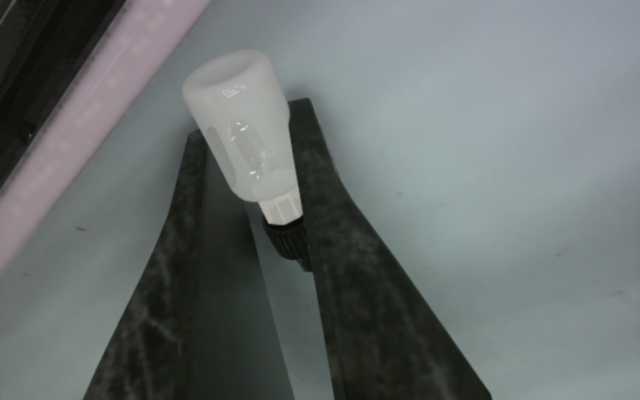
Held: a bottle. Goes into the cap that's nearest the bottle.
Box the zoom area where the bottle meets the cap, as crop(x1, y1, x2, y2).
crop(150, 60, 420, 330)
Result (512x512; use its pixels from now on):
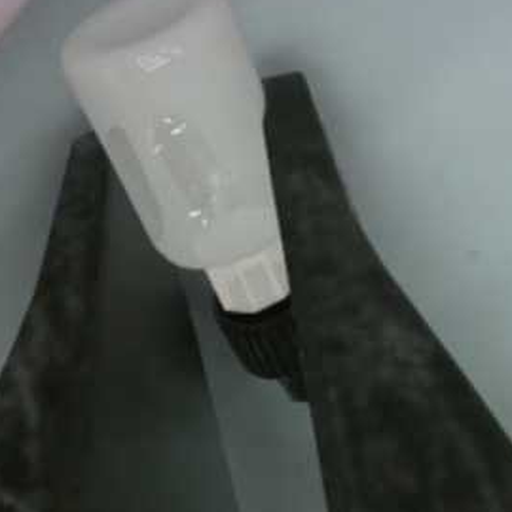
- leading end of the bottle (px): [257, 283]
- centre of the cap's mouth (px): [261, 290]
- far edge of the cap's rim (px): [248, 264]
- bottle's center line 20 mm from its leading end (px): [205, 167]
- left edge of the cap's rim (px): [219, 309]
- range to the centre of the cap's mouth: 13.5 cm
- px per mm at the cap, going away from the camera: 4.3
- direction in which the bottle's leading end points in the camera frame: [0.29, 0.75, 0.59]
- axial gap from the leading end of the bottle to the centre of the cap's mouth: 6.6 mm
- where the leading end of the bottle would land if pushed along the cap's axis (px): [272, 315]
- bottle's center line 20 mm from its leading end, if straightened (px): [205, 172]
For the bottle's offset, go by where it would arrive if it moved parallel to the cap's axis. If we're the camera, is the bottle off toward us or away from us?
toward us
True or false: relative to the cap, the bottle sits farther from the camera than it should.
False
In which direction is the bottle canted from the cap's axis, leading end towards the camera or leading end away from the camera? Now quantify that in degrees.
3.6° towards
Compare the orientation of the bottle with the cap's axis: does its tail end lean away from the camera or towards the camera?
away
